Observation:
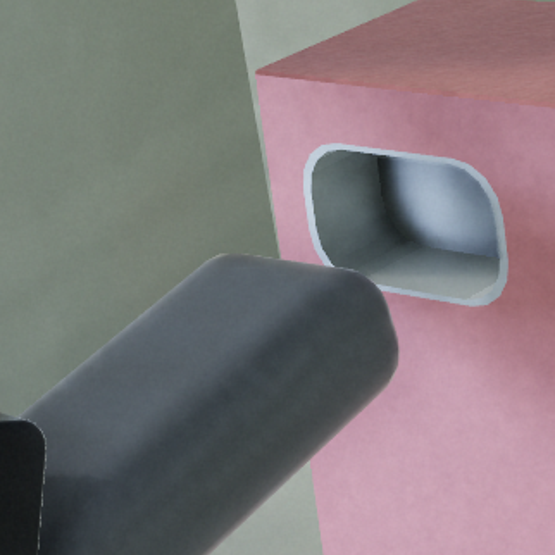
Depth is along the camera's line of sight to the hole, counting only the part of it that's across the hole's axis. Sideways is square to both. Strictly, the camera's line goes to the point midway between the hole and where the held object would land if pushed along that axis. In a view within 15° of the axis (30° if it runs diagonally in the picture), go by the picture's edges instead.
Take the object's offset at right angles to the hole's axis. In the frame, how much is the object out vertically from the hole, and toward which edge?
3 mm, toward the bottom edge
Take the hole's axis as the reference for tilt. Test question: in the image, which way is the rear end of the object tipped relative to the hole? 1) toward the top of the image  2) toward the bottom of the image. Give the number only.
2
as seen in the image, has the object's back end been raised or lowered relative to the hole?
it's been lowered.
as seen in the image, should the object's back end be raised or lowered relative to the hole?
it should be raised.
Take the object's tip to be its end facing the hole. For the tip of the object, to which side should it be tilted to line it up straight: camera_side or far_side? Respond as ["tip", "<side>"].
["tip", "far_side"]
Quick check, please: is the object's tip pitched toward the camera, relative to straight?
Yes
